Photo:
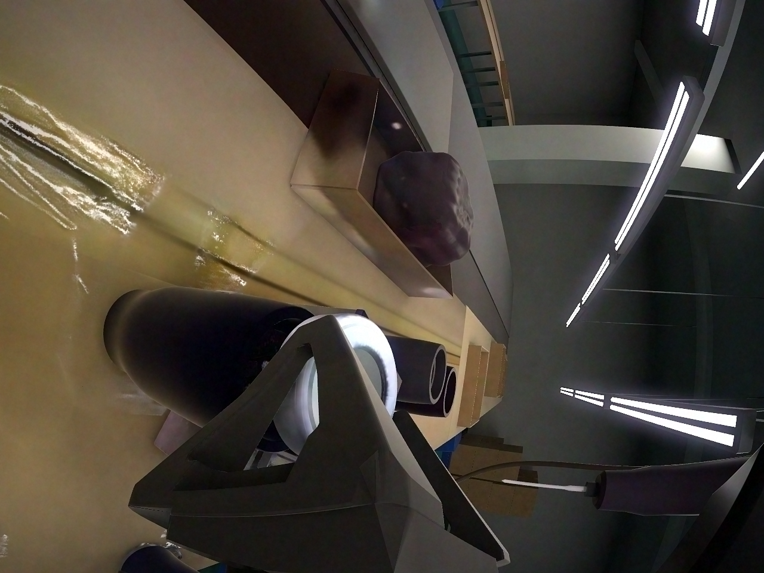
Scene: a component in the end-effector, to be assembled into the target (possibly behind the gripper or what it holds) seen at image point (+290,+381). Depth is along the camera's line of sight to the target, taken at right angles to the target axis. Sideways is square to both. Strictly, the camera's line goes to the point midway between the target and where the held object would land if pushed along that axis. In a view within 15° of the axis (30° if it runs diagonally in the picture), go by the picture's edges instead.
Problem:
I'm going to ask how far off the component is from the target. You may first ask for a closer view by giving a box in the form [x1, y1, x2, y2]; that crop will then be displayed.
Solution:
[110, 220, 430, 540]
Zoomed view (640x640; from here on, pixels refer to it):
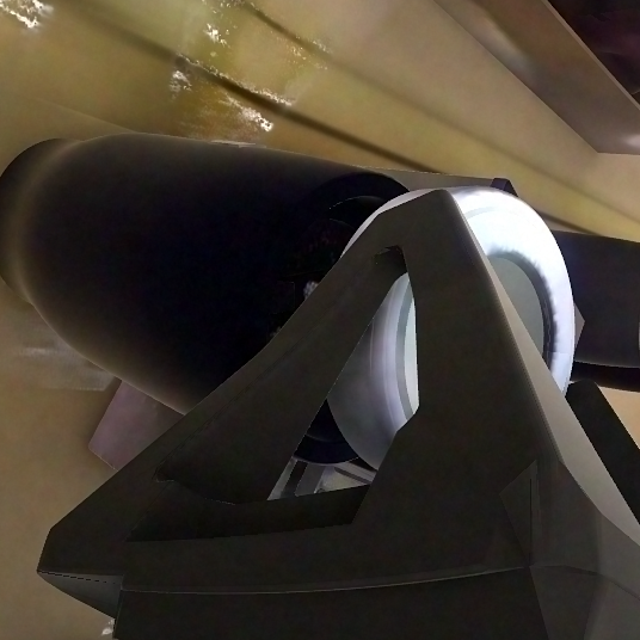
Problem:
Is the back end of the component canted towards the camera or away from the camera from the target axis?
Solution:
Towards
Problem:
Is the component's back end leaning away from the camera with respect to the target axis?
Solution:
No
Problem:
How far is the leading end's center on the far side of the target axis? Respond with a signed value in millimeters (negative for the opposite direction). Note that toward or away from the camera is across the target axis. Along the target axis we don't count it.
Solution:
-14.9
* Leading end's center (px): [438, 336]
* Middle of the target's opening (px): [361, 322]
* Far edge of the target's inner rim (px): [428, 339]
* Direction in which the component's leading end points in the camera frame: [-0.83, 0.10, 0.55]
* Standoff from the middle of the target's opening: 32.0 mm
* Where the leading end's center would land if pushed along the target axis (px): [323, 307]
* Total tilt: 12°
